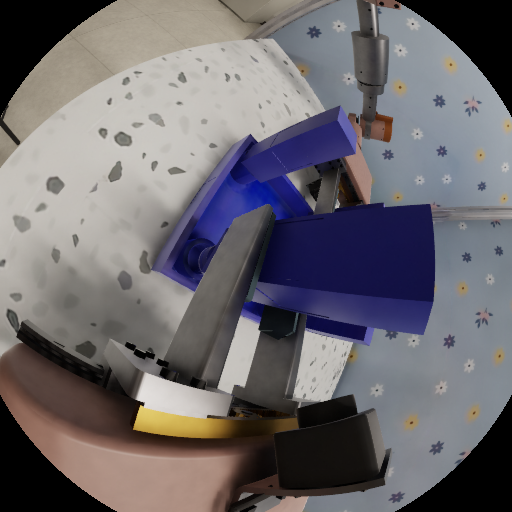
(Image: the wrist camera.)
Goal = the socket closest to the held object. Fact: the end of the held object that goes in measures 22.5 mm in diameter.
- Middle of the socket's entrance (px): [202, 259]
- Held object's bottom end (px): [210, 261]
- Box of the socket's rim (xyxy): [187, 242, 216, 275]
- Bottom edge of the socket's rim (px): [201, 275]
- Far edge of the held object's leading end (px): [223, 262]
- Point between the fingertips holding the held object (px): [275, 241]
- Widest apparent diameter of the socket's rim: 32 px
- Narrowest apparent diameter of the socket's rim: 28 px
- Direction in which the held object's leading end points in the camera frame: [-0.67, -0.01, 0.74]
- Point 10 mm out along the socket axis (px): [208, 259]
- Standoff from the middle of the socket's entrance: 18.2 mm
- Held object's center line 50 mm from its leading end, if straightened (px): [261, 264]
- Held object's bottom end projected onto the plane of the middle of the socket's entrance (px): [199, 261]

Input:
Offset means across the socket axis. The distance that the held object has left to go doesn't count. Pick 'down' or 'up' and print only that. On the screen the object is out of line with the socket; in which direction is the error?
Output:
down
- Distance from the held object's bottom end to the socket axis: 3.2 mm
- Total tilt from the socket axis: 1 deg
